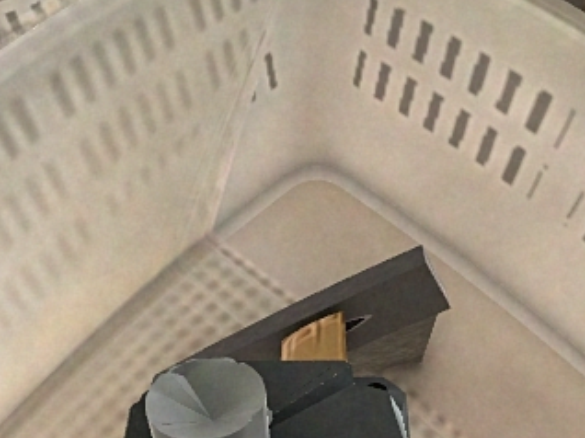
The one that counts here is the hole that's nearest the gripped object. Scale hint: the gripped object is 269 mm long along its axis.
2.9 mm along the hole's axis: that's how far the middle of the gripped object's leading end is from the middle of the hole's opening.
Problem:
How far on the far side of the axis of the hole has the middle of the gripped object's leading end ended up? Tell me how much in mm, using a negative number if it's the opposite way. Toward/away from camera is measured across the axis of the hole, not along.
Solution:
-6
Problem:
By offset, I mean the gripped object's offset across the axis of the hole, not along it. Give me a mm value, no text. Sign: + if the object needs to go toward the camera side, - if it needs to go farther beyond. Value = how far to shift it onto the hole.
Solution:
-6
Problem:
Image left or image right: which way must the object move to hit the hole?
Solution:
Image right
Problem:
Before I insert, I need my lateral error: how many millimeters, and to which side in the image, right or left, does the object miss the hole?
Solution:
9 mm, left
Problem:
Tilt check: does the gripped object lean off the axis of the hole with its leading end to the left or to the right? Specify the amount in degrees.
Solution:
0°
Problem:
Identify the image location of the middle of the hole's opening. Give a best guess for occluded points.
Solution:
(332, 332)
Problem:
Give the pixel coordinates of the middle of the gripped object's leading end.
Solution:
(312, 325)
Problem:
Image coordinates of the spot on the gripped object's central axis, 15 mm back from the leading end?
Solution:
(312, 345)
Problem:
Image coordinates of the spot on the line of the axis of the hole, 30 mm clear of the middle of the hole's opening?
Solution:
(333, 374)
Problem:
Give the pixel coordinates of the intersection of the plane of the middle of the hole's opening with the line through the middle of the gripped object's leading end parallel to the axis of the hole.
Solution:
(312, 322)
